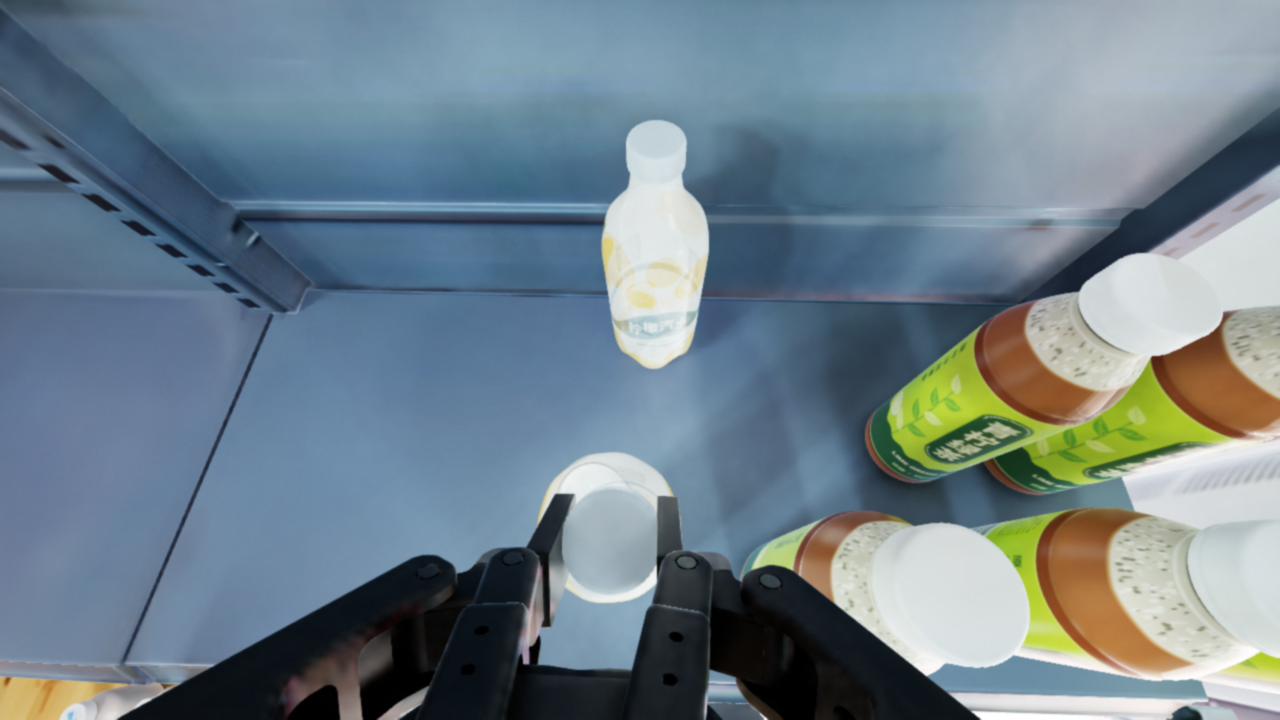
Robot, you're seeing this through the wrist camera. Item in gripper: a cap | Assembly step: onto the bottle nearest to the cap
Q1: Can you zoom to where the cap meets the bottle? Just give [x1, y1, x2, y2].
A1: [440, 400, 710, 670]
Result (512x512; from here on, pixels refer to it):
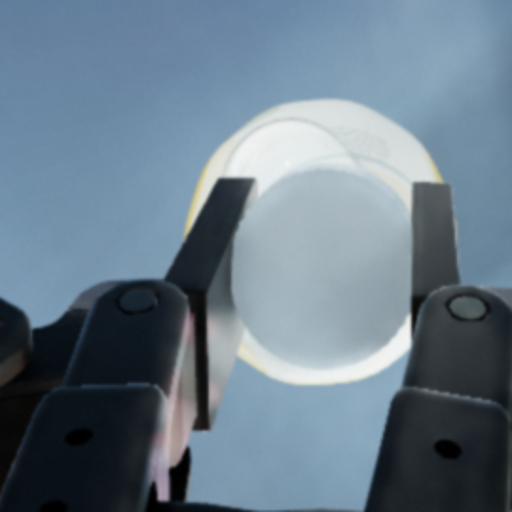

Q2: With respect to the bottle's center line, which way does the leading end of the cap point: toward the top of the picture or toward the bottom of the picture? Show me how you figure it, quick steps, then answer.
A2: Leading end at (330, 254)
10 mm back along its center line: (325, 263)
If it were straight, that would be at (325, 249)
The difference has a component of 14.7 px toward the bottom of the picture
At about 6.75 px/mm, that's 14.7 / 6.75 = 2.2 mm
Its rear end leans asin(2.2 / 10) = 13° that way, so its leading end points toward the top of the picture
=> Up

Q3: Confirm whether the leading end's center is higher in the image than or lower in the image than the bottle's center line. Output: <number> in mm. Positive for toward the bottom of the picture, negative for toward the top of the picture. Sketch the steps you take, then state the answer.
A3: Leading end at (330, 254), bottle at (287, 185)
Gap along the axis ≈ 6.2 mm
Pushed straight on, it lands at (333, 257)
Its miss has a component of 72.4 px toward the bottom of the picture
Scale that way ≈ 5.91 px/mm
Offset = 72.4 / 5.91 = 12.3 mm
=> 12.3
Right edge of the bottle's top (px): (357, 185)
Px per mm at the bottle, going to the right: 5.5
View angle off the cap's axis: 9°
